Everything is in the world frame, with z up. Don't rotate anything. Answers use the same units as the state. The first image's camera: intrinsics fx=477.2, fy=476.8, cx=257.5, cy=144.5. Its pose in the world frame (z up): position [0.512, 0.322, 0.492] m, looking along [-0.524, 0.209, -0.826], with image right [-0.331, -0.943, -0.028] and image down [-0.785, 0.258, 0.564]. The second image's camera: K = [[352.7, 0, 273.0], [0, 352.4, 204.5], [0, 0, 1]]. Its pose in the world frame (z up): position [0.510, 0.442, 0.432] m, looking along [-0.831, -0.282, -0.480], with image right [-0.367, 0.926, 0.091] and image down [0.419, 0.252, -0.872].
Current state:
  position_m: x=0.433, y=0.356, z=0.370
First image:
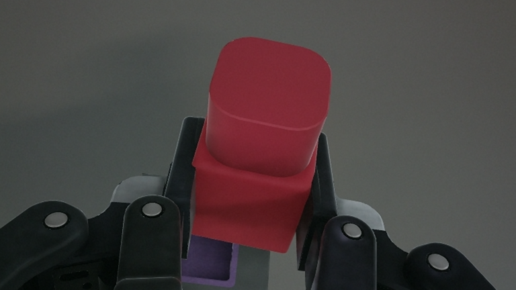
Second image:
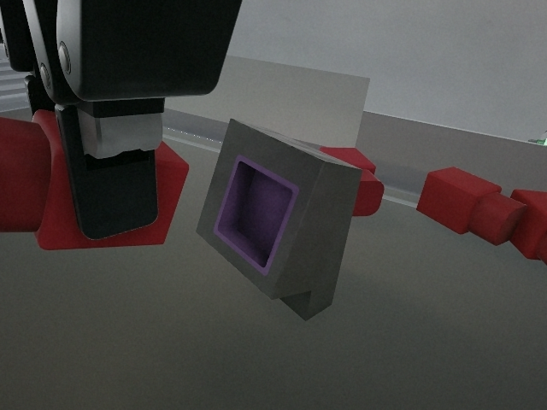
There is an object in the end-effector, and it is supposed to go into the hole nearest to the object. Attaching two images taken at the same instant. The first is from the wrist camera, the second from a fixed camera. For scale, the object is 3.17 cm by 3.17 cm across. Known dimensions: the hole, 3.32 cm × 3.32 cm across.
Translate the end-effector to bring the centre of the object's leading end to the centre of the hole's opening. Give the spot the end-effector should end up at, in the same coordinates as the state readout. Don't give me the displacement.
x=0.414, y=0.386, z=0.358
